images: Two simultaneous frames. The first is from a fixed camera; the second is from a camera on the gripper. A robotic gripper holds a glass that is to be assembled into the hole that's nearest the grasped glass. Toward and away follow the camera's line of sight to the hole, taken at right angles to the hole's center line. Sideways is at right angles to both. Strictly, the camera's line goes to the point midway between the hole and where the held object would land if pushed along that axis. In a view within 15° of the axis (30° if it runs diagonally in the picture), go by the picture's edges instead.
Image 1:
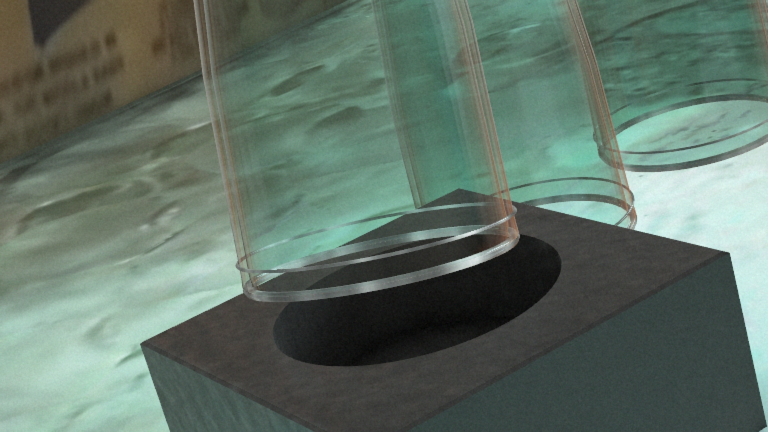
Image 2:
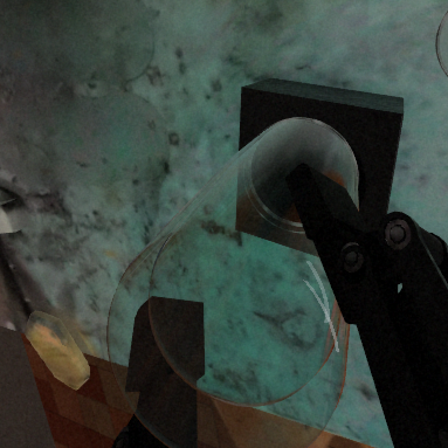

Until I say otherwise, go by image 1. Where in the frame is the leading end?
(381,265)
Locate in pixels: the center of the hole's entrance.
(415,294)
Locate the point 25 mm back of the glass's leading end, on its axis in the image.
(360,159)
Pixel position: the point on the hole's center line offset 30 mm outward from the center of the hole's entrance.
(381,174)
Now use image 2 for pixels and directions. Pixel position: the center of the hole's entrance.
(309,177)
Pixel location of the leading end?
(301,172)
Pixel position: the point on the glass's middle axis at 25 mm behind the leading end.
(293,189)
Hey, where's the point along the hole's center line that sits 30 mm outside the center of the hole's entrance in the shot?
(291,204)
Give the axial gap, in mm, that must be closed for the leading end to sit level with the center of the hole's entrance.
7.5 mm
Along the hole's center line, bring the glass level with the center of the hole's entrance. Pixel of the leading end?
(305,166)
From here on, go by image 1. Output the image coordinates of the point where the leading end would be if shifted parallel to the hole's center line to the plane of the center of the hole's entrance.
(390,295)
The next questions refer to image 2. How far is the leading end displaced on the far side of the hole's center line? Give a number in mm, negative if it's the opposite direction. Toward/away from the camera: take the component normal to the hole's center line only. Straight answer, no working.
-4.3
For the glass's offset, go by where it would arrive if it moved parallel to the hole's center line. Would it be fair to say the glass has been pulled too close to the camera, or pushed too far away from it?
pulled
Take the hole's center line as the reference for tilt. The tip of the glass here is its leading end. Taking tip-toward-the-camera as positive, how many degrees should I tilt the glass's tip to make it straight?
12 degrees
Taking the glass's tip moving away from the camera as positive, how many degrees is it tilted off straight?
12°
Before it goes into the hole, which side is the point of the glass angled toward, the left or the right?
It's angled toward the left.
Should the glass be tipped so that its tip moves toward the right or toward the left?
Its tip should move toward the right.
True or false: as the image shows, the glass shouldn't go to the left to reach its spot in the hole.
True
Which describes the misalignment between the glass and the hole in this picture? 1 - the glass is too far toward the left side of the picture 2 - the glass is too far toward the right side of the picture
1
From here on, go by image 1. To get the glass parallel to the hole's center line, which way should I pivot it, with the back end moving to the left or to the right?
left
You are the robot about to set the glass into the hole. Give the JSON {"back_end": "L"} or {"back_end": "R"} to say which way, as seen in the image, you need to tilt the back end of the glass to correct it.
{"back_end": "L"}
